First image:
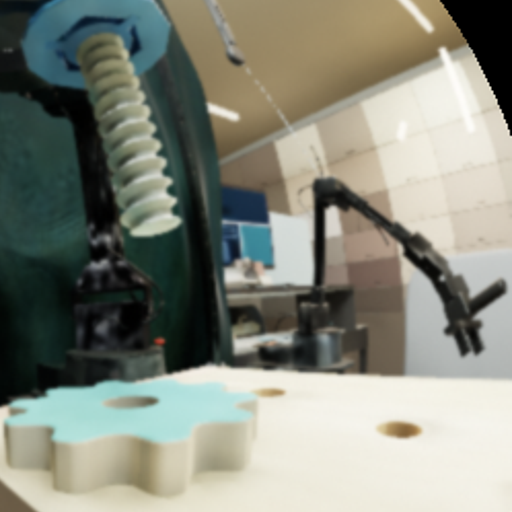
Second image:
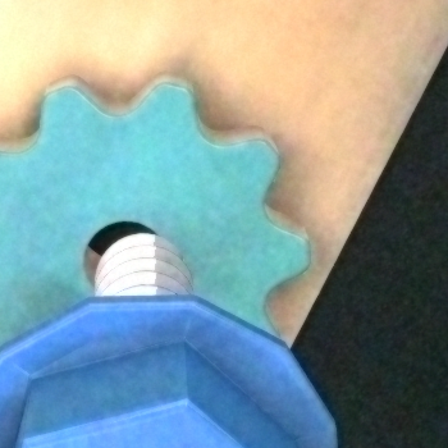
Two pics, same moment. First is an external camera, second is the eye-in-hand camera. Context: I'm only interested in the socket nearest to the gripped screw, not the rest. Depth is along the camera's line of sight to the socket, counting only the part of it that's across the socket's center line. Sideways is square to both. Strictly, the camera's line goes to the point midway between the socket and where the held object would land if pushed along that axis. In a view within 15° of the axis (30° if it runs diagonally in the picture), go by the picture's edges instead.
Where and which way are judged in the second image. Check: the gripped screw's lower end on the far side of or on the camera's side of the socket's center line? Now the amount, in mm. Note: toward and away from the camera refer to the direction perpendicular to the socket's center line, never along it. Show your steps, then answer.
The second image: leading end at (141, 271), socket at (126, 262)
The first image: leading end at (156, 230), socket at (130, 401)
Let g be the gap along the axis, d the offset away from the second image's camera, and s the offset to the right in the second image
s ≈ 2.0 mm
In the second image it looks 1.1 mm out along the axis: 0.3 g + 0.95 d - 0.02 s = 1.1
In the first image it looks 30.8 mm out along the axis: 0.98 g + 0.1 d - 0.2 s = 30.8
Solving: g = 32.8 mm, d = -9.1 mm
Answer: Camera's side, 9.1 mm
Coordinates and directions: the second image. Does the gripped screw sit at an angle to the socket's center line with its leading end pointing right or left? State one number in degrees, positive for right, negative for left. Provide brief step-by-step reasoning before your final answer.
Leading end at (141, 271)
30 mm back along its center line: (141, 383)
If it were straight, that would be at (141, 363)
The difference has a component of 0.6 px right
At about 9.9 px/mm, that's 0.6 / 9.9 = 0.1 mm
Its rear end leans asin(0.1 / 30) = 0° that way
Answer: 0
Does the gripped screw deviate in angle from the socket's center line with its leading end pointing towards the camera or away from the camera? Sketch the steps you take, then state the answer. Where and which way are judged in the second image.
Leading end at (141, 271)
30 mm back along its center line: (141, 383)
If it were straight, that would be at (141, 363)
The difference has a component of 20.8 px away from the camera
At about 9.2 px/mm, that's 20.8 / 9.2 = 2.3 mm
Its rear end leans asin(2.3 / 30) = 4° that way, so its leading end points towards the camera
Answer: Towards
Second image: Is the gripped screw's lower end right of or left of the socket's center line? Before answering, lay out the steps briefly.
Leading end at (141, 271), socket at (126, 262)
Gap along the axis ≈ 32.9 mm
Pushed straight in, it lands at (141, 200)
Its miss has a component of 14.2 px right
Scale that way ≈ 6.99 px/mm
Offset = 14.2 / 6.99 = 2.0 mm
Answer: Right
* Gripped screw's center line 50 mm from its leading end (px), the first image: (95, 33)
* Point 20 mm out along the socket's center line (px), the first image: (125, 303)
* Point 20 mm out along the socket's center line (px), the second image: (124, 307)
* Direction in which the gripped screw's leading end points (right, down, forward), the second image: [0.03, -0.38, 0.92]
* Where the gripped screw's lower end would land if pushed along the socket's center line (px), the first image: (168, 406)
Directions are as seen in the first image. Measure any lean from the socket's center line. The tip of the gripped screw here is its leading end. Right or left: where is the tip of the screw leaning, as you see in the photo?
right
